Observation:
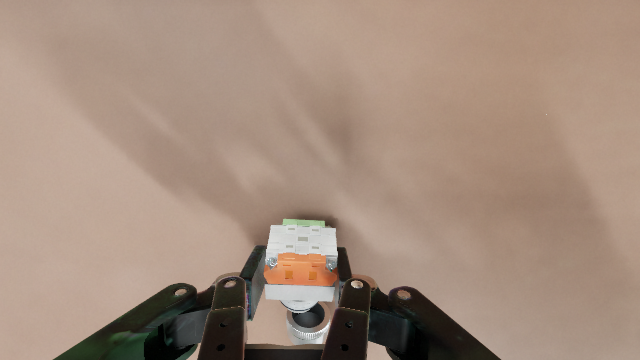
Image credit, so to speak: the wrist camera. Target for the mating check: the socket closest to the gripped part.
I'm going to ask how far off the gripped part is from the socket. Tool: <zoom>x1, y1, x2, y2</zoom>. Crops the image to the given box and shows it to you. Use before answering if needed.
<zoom>200, 170, 390, 360</zoom>
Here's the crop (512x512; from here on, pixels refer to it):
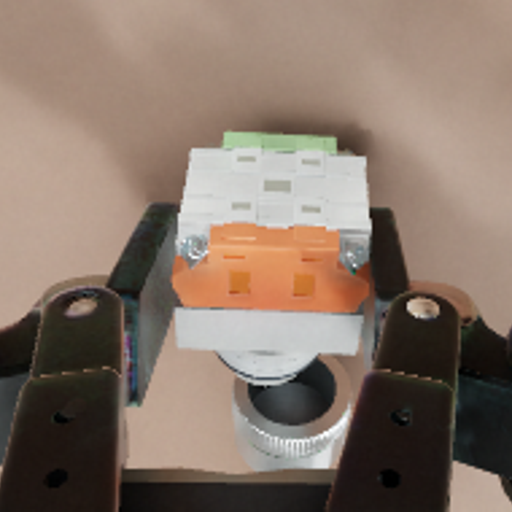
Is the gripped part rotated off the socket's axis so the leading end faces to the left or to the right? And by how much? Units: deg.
Left, 1°
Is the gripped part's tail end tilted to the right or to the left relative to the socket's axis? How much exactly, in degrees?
Right, 1°
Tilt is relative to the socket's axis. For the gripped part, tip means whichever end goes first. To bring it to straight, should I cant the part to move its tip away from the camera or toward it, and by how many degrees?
Tip toward the camera, 15°
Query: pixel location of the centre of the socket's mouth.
(292, 386)
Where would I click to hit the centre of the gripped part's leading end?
(267, 342)
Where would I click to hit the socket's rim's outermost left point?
(247, 385)
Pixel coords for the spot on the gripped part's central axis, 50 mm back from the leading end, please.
(276, 202)
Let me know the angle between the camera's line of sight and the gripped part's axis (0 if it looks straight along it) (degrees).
30°
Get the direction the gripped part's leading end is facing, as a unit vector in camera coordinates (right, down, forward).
[-0.08, 0.81, 0.59]
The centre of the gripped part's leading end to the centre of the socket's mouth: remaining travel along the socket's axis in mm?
11 mm
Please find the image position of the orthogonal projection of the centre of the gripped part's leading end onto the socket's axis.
(294, 350)
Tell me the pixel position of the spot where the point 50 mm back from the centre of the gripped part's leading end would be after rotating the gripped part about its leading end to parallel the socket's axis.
(275, 160)
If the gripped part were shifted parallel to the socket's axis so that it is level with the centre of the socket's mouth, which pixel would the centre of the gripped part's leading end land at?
(265, 378)
